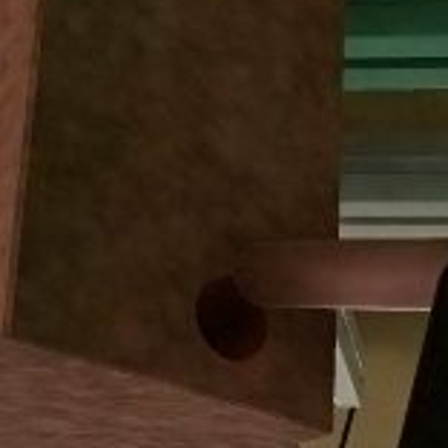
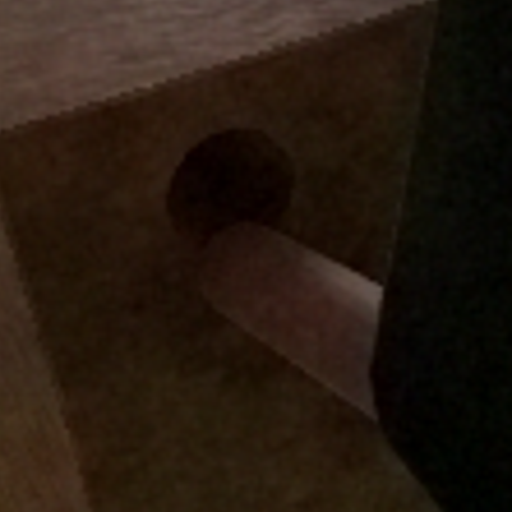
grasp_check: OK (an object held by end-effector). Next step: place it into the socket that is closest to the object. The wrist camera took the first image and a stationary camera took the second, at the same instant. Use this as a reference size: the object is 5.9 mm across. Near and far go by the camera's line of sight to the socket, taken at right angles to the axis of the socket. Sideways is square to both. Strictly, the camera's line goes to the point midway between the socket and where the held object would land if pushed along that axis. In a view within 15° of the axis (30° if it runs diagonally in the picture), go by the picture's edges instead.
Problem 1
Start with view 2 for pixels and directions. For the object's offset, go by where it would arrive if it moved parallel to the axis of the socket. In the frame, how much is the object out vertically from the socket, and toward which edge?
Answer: 3.0 mm, toward the bottom edge
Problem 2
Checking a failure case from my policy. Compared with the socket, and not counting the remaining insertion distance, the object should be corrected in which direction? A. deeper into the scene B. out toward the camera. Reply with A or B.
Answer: B
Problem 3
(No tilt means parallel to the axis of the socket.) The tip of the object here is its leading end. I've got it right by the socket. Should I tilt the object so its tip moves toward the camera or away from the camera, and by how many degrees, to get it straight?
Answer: Tip toward the camera, 15°
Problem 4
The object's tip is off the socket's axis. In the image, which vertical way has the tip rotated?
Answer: Down
